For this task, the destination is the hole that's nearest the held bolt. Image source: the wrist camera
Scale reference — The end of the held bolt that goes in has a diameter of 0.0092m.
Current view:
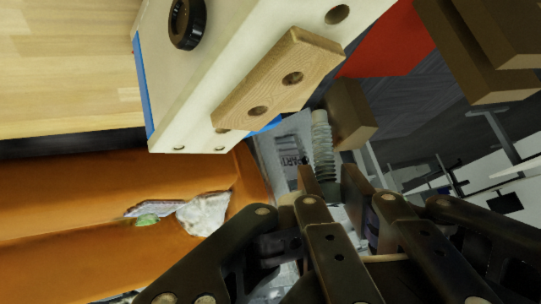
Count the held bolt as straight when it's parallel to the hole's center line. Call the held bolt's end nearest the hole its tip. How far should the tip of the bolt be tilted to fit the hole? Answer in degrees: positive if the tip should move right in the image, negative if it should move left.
-13°

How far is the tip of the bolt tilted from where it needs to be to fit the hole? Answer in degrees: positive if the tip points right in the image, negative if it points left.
+13°

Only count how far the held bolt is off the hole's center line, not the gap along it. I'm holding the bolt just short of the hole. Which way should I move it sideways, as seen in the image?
Left.

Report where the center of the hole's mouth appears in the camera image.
(293, 79)

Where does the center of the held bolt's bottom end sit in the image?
(319, 111)

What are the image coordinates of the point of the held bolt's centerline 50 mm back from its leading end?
(328, 201)

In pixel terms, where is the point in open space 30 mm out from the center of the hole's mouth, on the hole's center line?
(309, 123)

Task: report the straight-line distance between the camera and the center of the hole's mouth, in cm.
19.2 cm

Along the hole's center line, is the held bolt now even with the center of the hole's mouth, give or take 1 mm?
No

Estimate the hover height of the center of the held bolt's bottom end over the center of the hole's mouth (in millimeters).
25 mm

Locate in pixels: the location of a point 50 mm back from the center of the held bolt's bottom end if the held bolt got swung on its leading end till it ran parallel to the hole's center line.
(351, 197)

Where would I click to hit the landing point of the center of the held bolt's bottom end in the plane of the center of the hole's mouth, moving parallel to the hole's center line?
(305, 75)
